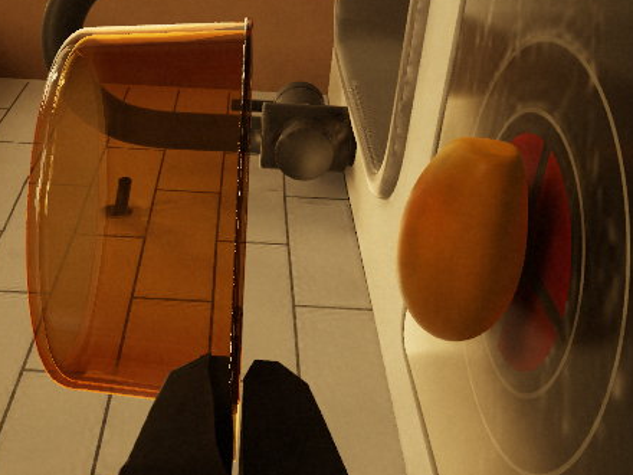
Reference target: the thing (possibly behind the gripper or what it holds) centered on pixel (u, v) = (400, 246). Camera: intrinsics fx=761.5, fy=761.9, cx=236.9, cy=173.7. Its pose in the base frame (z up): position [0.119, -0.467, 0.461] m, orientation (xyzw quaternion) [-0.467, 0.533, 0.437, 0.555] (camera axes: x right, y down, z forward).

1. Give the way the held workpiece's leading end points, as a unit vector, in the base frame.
[0.01, 0.00, -1.00]
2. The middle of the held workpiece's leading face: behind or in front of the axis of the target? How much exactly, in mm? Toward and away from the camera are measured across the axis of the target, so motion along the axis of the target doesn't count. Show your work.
Leading end at [244, 213], target at [400, 246]
Gap along the axis ≈ 33.7 mm
Pushed straight on, it lands at [396, 221]
Its miss has a component of 5.0 px away from the viewer
Scale that way ≈ 1.0 px/mm
Offset = 5.0 / 1.0 = 5.0 mm
Answer: Behind, 5.0 mm
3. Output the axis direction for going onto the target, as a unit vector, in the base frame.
[0.00, 0.00, -1.00]
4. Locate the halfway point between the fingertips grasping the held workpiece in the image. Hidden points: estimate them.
[234, 410]
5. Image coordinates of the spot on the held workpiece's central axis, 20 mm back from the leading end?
[153, 209]
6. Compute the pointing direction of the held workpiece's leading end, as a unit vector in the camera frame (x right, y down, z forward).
[1.00, 0.04, 0.00]
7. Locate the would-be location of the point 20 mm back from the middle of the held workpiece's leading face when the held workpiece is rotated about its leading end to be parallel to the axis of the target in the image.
[153, 208]
